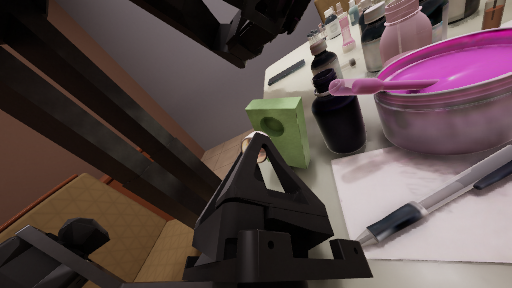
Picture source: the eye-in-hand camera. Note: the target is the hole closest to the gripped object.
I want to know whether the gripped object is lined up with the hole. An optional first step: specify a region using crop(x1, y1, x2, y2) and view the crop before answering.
crop(220, 90, 320, 190)
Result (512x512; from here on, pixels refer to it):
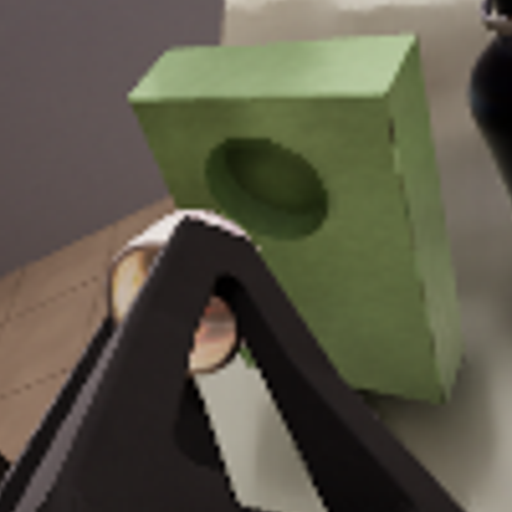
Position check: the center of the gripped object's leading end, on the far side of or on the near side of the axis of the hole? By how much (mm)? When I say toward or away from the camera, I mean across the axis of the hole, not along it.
7.1 mm to the near side
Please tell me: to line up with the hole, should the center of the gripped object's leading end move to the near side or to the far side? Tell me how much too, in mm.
7.1 mm to the far side
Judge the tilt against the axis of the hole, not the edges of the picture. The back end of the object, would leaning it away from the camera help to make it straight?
Yes
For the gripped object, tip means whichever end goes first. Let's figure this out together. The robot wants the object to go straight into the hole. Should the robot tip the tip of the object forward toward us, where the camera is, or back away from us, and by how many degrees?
Forward toward us, 16 degrees.
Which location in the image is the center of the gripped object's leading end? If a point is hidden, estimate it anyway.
(206, 271)
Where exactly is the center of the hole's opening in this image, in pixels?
(265, 190)
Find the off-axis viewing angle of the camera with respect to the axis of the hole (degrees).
48
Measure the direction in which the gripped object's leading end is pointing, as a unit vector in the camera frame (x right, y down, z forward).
[0.44, -0.49, 0.75]
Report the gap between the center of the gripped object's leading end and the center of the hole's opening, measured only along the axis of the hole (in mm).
33.0
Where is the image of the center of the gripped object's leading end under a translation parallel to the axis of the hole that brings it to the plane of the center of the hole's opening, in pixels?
(270, 169)
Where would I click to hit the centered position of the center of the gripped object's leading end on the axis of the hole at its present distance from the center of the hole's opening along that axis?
(203, 291)
